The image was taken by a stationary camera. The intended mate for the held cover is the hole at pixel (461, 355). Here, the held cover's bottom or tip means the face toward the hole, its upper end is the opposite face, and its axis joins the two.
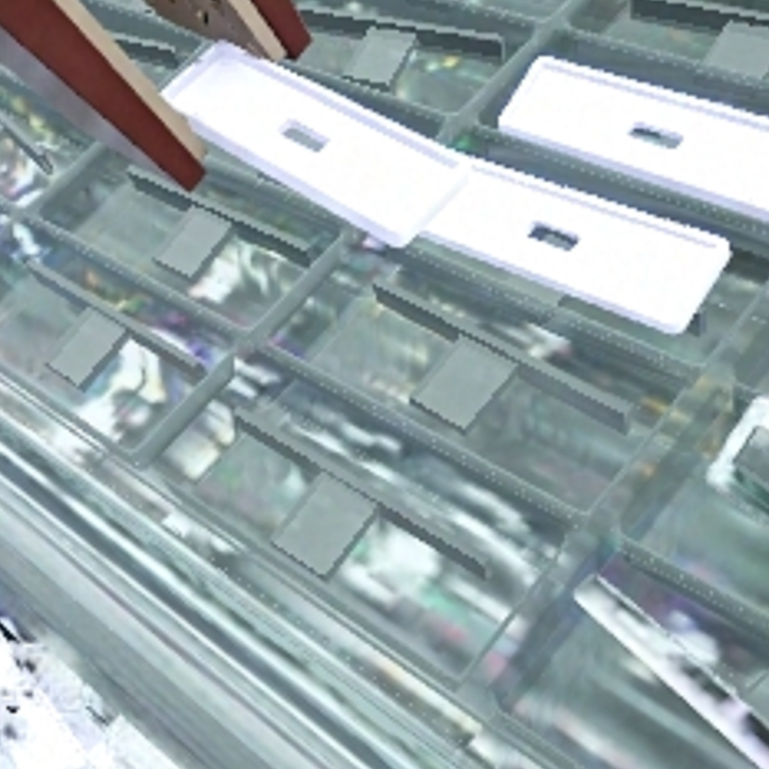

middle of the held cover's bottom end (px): [304, 144]
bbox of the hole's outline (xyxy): [263, 232, 694, 514]
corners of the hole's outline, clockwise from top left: [363, 232], [694, 375], [587, 514], [263, 338]
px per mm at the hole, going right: 9.2
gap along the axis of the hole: 2.45 cm
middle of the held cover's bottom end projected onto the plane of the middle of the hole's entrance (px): [324, 280]
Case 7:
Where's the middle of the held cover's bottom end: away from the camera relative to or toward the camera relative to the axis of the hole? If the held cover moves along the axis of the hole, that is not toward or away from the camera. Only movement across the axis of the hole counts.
away
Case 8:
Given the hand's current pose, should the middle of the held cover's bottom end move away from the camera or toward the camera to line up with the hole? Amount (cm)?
toward, 1.31 cm
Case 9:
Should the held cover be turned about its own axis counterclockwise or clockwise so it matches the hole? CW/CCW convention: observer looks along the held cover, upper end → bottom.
counterclockwise
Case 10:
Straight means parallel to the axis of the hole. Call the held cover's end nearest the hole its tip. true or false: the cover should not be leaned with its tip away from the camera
true
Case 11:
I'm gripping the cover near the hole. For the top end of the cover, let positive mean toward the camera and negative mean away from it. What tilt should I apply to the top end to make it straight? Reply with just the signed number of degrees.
-5
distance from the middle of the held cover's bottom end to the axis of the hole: 1.99 cm
